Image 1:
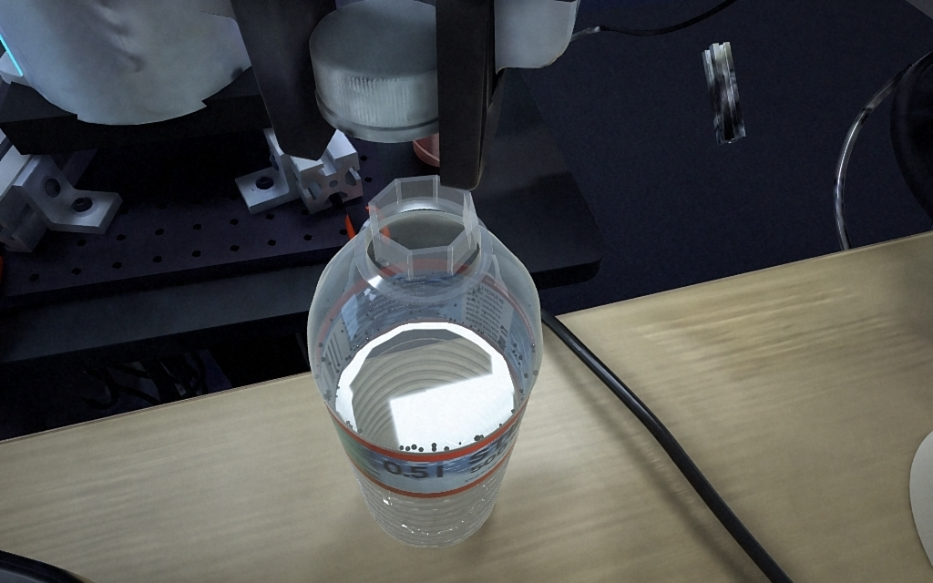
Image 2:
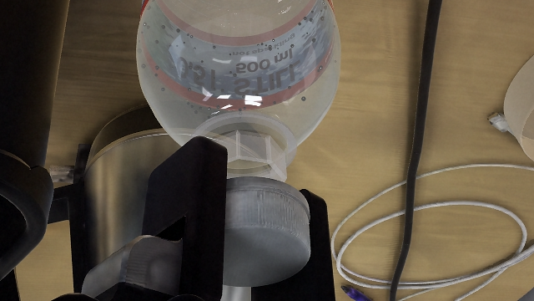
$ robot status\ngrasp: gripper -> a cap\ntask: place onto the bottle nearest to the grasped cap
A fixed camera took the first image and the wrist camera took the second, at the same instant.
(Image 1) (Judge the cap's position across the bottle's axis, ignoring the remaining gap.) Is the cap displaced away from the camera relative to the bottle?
Yes
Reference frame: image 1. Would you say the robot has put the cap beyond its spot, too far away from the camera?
Yes
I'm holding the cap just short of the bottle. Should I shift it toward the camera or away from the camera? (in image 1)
I should shift it toward the camera.
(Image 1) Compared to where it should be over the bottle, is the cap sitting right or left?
left
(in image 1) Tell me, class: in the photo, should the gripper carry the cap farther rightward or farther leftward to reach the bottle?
It should carry it farther rightward.
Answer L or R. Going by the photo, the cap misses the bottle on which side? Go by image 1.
L
